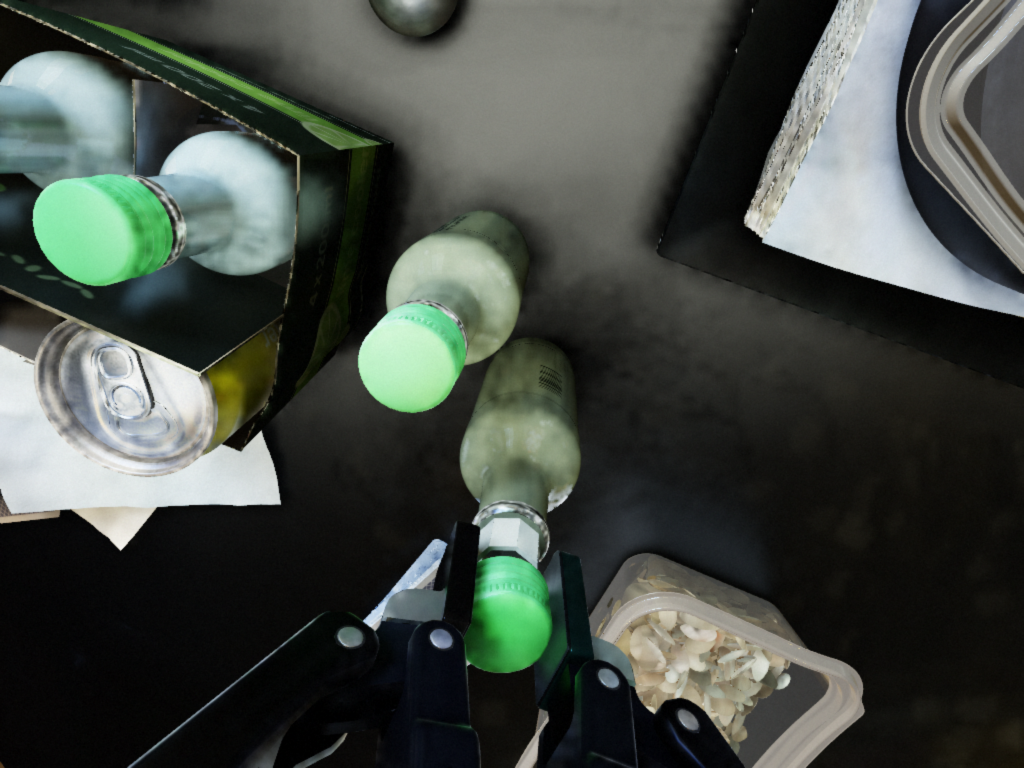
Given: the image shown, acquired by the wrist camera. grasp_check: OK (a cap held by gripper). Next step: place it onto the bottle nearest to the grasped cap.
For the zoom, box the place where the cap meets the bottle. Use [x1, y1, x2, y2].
[410, 550, 560, 700]
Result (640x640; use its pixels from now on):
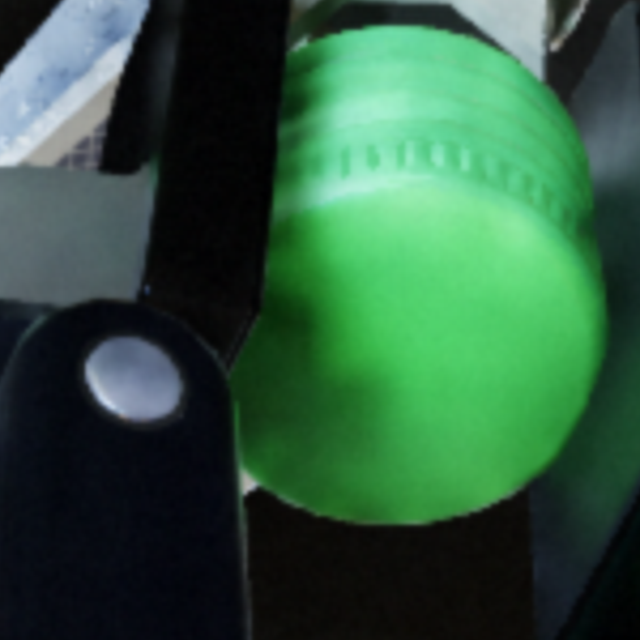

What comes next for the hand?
Swing the cap's tail end 7° left and 5° away from the camera, pivoting on its leading end. Then guide it straight on.

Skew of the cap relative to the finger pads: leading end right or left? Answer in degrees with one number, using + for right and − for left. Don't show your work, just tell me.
0

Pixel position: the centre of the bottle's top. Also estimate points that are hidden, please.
(402, 101)

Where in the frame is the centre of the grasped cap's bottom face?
(390, 183)

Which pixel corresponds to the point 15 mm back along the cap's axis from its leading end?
(399, 340)

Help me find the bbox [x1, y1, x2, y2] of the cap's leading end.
[195, 14, 584, 345]

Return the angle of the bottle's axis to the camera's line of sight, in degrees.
39°

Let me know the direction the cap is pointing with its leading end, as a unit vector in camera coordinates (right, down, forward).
[-0.05, -0.30, 0.95]

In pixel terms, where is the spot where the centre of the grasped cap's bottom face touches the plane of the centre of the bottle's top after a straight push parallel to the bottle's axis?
(401, 99)
